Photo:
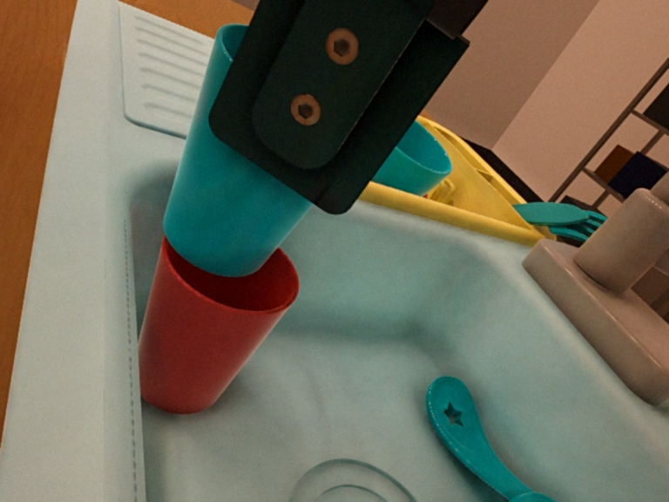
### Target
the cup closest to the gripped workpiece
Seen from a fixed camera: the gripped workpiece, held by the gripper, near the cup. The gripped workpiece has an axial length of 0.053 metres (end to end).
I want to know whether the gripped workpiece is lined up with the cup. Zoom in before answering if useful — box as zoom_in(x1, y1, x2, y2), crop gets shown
zoom_in(80, 120, 380, 420)
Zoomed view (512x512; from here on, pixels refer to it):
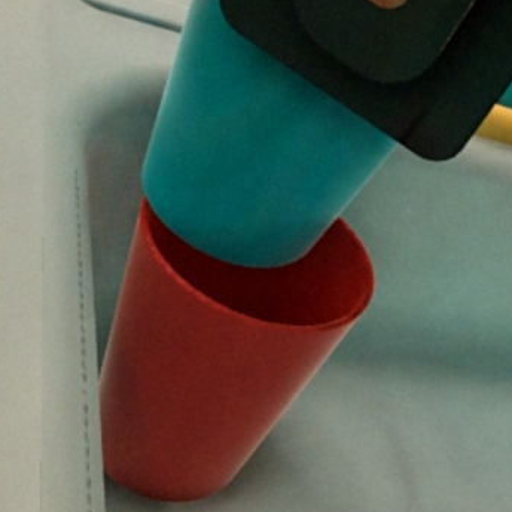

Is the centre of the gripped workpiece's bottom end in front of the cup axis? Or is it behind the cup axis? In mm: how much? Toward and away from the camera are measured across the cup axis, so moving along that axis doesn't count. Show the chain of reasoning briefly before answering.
Leading end at x=233, y=199, cup at x=264, y=240
Gap along the axis ≈ 3.5 mm
Pushed straight in, it lands at x=226, y=214
Its miss has a component of 8.1 px away from the viewer
Scale that way ≈ 3.38 px/mm
Offset = 8.1 / 3.38 = 2.4 mm
=> Behind, 2.4 mm

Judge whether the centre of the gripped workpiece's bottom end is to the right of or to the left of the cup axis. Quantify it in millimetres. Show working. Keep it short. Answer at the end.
Leading end at x=233, y=199, cup at x=264, y=240
Gap along the axis ≈ 3.5 mm
Pushed straight in, it lands at x=226, y=214
Its miss has a component of 45.4 px to the left
Scale that way ≈ 5.97 px/mm
Offset = 45.4 / 5.97 = 7.6 mm
=> Left, 7.6 mm
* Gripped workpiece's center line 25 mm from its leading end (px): x=294, y=85
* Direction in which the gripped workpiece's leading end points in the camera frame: [-0.50, 0.68, 0.53]
